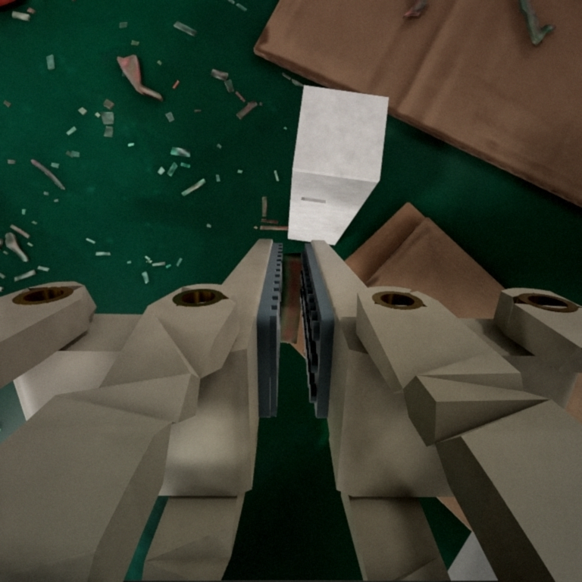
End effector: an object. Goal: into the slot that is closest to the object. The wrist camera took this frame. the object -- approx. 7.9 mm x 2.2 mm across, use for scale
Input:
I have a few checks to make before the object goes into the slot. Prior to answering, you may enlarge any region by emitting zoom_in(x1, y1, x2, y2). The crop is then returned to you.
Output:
zoom_in(150, 110, 400, 360)
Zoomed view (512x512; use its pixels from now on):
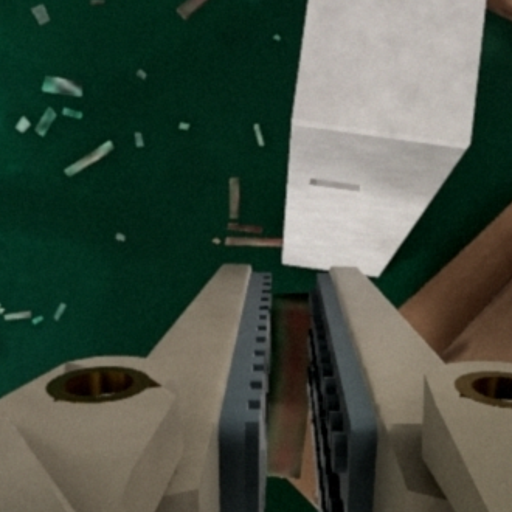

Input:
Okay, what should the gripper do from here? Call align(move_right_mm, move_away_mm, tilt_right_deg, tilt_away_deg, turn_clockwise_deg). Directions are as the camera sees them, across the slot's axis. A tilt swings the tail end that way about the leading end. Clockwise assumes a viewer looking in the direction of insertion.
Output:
align(3.7, 3.3, -1, 0, 3)

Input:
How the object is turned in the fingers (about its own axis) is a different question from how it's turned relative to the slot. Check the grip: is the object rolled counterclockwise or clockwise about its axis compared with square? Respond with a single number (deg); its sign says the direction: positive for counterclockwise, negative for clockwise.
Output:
+3

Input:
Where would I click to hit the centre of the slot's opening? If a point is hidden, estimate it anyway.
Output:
(335, 185)

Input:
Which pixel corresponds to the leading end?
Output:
(298, 290)

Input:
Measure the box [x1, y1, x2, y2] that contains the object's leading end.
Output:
[273, 285, 323, 294]

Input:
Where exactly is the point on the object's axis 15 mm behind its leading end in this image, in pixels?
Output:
(288, 383)

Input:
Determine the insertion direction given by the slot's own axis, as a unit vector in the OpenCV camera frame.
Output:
[0.13, -0.99, 0.09]

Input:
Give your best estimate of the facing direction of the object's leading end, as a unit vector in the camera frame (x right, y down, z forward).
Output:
[0.11, -0.99, 0.10]

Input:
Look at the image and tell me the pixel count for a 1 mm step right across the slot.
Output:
6.0

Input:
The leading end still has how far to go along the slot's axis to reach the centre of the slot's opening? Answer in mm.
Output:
19.1 mm

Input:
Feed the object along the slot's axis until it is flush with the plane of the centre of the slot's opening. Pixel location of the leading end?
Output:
(314, 174)

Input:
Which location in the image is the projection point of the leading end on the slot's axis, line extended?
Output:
(320, 297)

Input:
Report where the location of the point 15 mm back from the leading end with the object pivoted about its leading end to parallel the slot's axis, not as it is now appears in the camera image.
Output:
(286, 383)
